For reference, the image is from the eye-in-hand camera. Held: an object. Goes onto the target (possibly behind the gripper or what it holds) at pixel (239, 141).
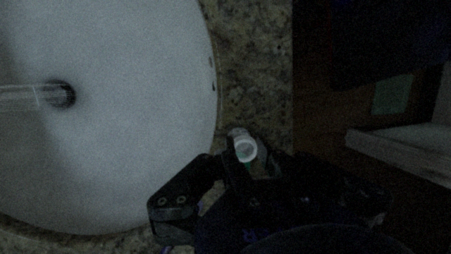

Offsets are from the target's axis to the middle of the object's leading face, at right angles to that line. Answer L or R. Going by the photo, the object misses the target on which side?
R

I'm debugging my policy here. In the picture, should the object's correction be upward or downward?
Upward

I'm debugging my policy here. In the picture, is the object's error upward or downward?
Downward

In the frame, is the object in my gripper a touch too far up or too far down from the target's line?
down
